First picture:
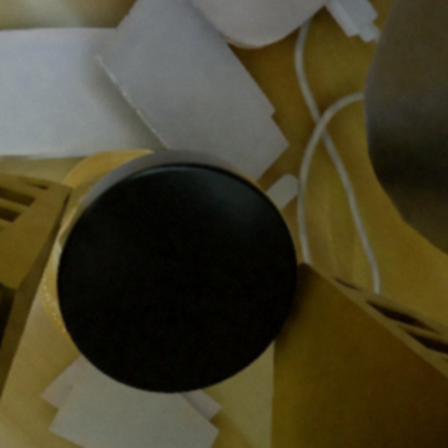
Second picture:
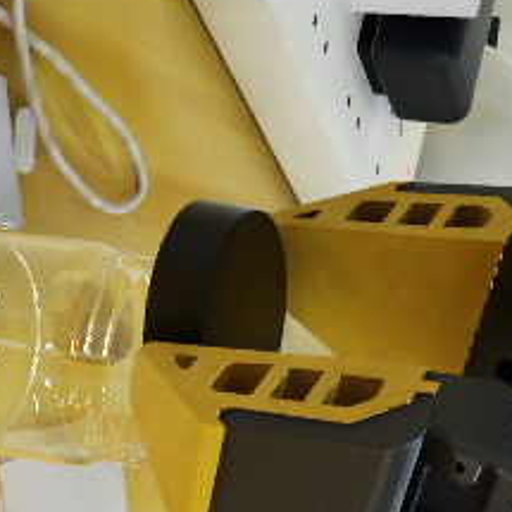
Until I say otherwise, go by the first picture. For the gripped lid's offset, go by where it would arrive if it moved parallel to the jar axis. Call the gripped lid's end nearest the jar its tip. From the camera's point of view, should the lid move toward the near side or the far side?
Toward the far side.
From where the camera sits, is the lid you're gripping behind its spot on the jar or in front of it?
In front
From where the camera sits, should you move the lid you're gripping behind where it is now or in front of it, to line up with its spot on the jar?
Behind
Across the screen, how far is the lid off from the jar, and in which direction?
10.0 mm to the right
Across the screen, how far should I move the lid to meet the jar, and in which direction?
10.0 mm to the left
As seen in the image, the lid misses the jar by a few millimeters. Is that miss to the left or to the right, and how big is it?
To the right, 10.0 mm
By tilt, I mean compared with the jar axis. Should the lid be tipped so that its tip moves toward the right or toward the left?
Its tip should move toward the left.
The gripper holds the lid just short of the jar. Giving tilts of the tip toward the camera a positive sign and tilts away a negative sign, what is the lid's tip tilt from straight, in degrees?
+2°
